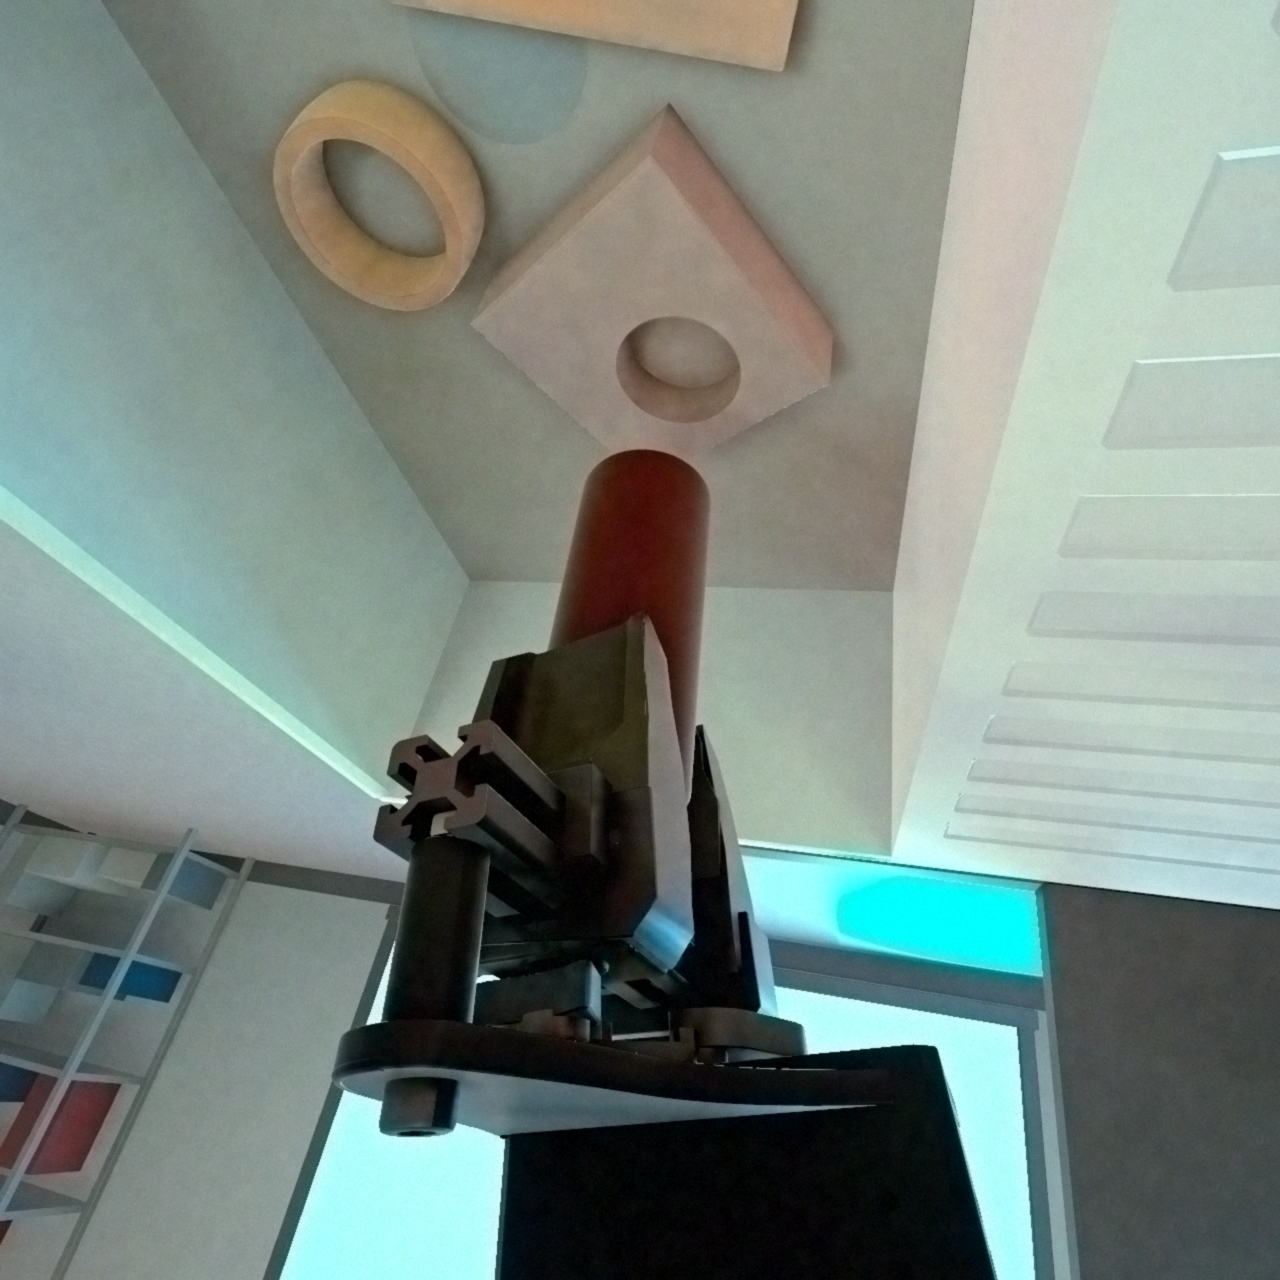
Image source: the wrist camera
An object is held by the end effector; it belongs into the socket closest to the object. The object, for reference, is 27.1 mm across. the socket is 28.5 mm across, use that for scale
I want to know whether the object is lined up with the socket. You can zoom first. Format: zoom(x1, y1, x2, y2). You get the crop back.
zoom(420, 160, 970, 710)
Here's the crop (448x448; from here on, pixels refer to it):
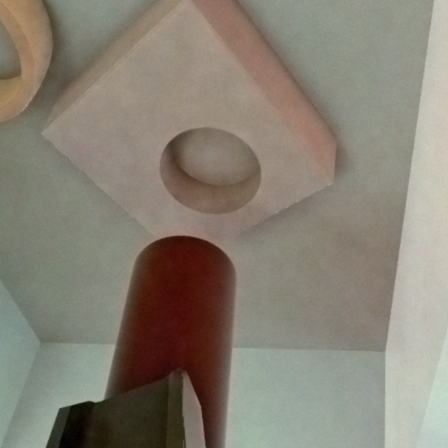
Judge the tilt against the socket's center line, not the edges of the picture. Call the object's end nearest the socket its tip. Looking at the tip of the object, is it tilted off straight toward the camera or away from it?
Away
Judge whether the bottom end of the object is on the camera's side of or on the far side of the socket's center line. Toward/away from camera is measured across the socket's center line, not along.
far side
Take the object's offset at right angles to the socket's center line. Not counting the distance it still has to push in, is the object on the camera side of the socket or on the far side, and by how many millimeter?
On the far side, 7 mm.
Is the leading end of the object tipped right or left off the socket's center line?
left
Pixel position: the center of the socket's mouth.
(209, 173)
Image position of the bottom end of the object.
(184, 276)
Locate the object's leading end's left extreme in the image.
(133, 265)
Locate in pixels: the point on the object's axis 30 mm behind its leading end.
(171, 365)
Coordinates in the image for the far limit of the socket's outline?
(200, 212)
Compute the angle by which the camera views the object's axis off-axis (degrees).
43 deg
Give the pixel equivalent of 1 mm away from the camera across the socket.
3.0
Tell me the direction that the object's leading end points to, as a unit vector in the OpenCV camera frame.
[0.11, -0.80, 0.59]
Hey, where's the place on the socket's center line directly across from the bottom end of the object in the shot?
(189, 257)
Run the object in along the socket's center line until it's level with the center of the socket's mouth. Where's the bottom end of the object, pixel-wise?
(205, 193)
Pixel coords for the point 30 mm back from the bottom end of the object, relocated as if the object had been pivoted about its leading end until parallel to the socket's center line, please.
(162, 370)
